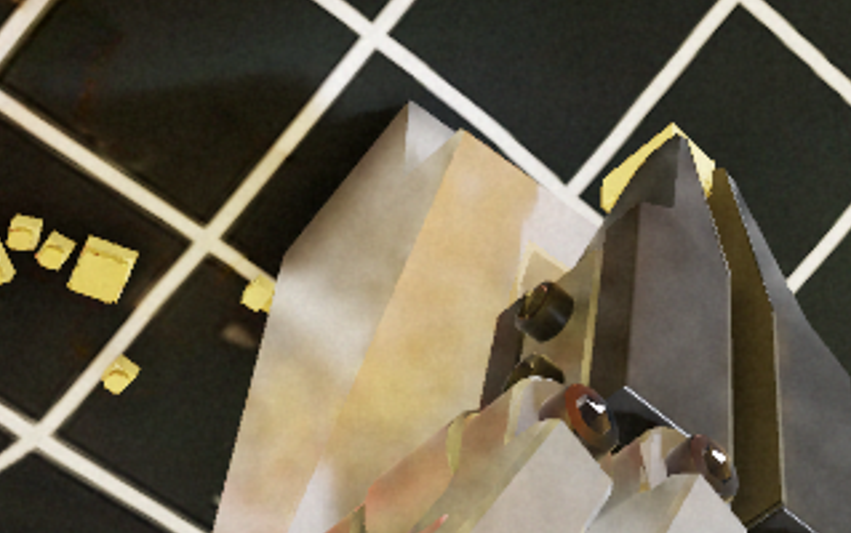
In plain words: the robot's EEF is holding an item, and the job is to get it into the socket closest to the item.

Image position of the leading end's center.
(623, 215)
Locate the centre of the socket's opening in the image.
(553, 299)
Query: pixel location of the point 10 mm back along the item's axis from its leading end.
(684, 167)
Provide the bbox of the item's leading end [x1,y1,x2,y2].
[601, 179, 645, 253]
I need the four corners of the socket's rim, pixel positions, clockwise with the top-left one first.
(533, 249), (591, 290), (573, 350), (512, 308)
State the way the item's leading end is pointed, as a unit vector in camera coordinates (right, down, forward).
[-0.75, 0.61, 0.24]
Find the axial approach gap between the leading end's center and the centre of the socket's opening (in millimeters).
18.2
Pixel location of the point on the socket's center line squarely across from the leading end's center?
(642, 236)
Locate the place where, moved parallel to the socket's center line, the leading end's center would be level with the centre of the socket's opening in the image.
(535, 279)
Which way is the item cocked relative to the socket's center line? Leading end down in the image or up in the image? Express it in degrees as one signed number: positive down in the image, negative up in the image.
2.5
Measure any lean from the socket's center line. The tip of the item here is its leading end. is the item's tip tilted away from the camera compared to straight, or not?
no
